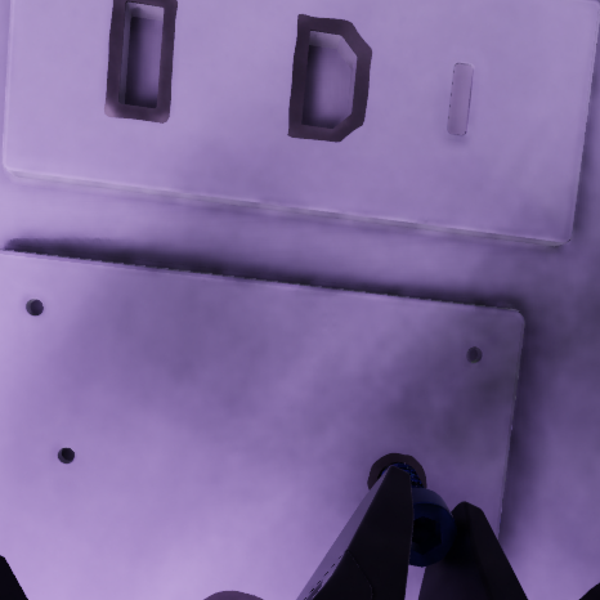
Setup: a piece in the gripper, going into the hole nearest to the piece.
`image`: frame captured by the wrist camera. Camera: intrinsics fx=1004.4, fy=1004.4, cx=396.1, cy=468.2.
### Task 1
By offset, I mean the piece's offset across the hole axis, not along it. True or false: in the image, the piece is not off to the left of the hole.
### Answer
False

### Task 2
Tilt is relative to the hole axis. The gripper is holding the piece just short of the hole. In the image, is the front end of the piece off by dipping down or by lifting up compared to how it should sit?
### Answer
up

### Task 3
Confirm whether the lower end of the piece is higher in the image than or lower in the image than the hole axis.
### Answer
higher

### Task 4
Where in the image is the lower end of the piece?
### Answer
x=398, y=480

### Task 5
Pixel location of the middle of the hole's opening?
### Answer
x=397, y=482

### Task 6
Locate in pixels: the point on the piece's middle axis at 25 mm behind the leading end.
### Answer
x=417, y=527

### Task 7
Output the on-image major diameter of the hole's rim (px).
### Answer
41 px

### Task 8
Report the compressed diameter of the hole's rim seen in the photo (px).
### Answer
39 px

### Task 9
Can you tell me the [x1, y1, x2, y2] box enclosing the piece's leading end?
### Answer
[378, 461, 418, 499]

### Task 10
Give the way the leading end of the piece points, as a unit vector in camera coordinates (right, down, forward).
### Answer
[-0.13, -0.33, 0.94]

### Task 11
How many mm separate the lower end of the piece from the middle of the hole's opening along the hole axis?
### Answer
Hard to tell when looking along the axis: about 0 to 21 mm. A look from the side would settle it.

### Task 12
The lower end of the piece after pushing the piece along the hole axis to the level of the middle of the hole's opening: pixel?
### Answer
x=391, y=473

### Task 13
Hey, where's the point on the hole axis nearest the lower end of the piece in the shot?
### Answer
x=404, y=490
